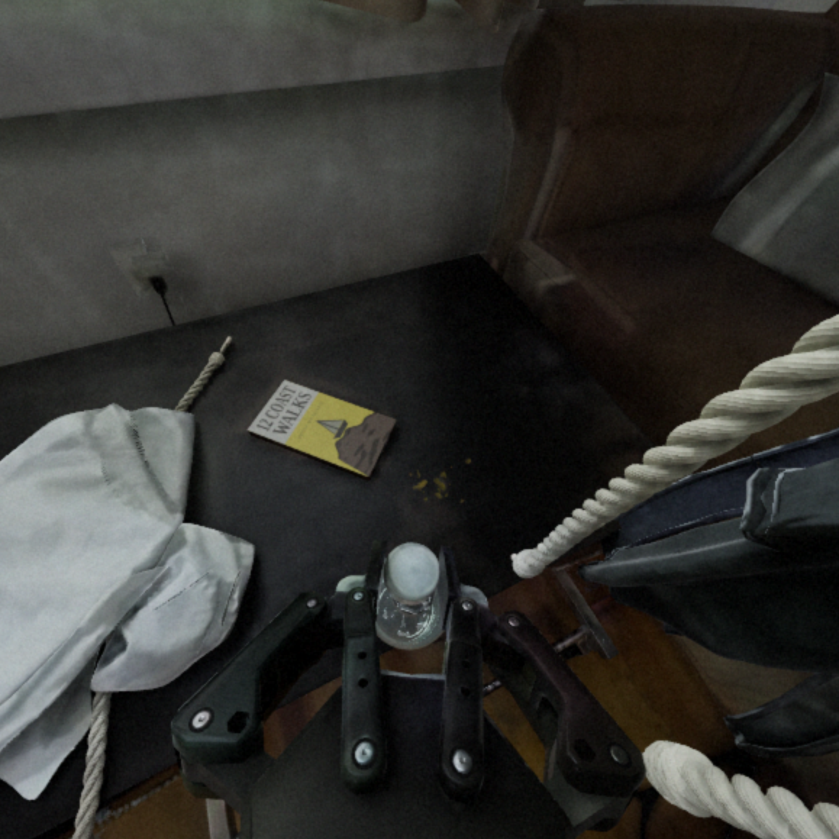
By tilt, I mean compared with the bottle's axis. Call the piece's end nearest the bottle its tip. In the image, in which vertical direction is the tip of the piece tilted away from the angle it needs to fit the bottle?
Down
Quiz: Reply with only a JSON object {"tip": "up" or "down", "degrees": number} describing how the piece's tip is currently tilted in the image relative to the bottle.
{"tip": "down", "degrees": 6}
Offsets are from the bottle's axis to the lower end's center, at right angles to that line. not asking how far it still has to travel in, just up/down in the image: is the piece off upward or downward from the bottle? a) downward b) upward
b
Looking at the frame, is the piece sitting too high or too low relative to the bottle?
Too high
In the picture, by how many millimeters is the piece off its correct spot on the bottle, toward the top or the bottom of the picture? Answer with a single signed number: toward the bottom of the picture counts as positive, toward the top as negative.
-6 mm
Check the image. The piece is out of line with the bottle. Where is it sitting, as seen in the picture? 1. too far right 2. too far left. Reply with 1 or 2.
2
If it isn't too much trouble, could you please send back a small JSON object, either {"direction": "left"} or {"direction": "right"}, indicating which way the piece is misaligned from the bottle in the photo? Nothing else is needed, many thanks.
{"direction": "left"}
